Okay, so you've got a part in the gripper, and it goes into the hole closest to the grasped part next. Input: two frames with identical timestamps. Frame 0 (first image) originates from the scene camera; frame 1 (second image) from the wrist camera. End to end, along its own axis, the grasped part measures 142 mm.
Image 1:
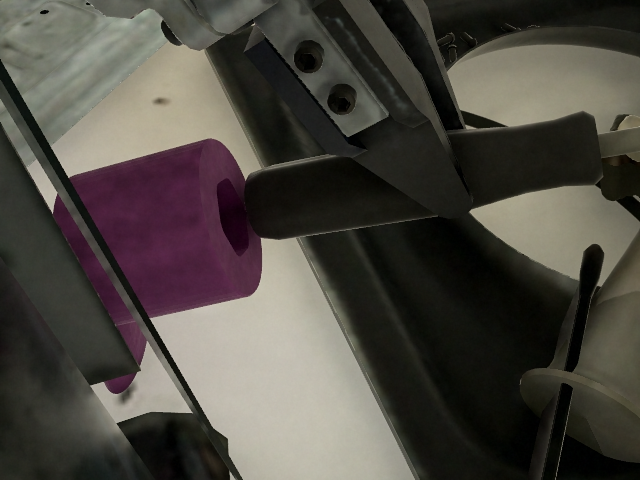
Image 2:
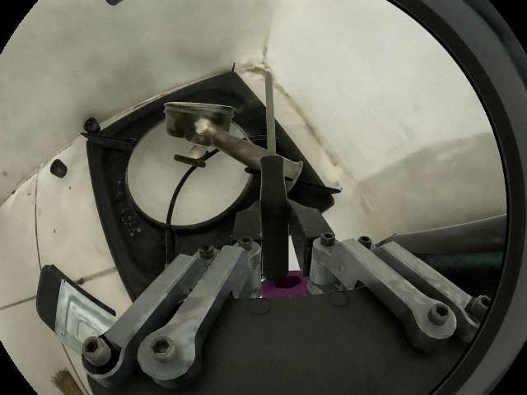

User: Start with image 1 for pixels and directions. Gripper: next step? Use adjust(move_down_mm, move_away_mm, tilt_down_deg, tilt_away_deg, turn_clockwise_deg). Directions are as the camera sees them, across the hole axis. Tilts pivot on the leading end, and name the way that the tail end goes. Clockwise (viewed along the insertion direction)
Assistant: adjust(1.3, -8.5, -4, 7, 0)
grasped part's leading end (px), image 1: [253, 206]
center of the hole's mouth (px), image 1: [233, 216]
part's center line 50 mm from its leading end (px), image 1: [456, 171]
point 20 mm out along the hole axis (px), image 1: [314, 196]
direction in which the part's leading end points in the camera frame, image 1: [-0.93, 0.14, 0.33]
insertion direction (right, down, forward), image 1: [-0.95, 0.22, 0.22]
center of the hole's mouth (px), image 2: [287, 281]
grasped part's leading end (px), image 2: [275, 277]
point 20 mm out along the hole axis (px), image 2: [283, 254]
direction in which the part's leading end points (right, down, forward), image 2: [0.03, 1.00, 0.06]
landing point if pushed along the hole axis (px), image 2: [275, 281]
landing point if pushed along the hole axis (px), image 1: [242, 208]
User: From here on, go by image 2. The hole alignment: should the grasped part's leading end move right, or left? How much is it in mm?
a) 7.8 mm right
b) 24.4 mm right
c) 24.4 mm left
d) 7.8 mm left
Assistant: a
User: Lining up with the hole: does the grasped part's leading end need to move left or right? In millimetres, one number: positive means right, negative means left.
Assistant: 7.8
